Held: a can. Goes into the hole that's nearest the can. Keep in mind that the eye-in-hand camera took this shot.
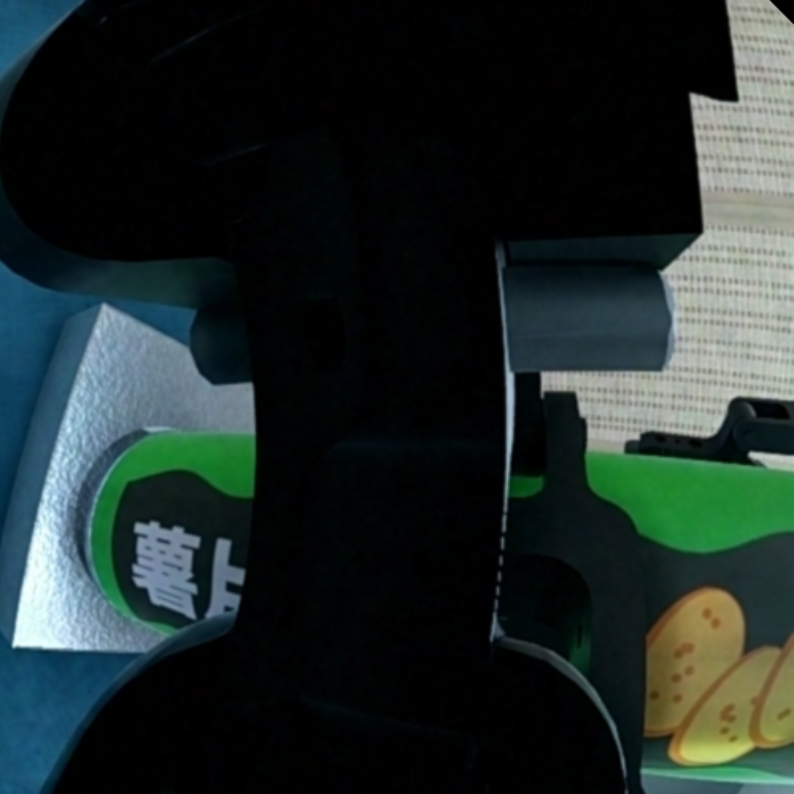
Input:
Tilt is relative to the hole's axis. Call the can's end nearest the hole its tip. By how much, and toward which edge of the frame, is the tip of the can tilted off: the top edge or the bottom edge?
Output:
3° toward the bottom edge
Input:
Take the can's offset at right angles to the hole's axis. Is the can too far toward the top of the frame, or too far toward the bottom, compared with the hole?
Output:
Too far toward the bottom
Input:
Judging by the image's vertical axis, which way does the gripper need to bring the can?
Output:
Up
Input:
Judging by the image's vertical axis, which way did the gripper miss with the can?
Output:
Down
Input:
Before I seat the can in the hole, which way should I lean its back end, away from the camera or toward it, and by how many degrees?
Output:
Toward the camera, by 5 degrees.
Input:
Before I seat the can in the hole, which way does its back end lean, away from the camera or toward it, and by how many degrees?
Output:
Away from the camera, by 5 degrees.
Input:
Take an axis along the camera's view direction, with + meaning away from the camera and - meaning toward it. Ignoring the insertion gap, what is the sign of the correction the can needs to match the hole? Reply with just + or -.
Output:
+
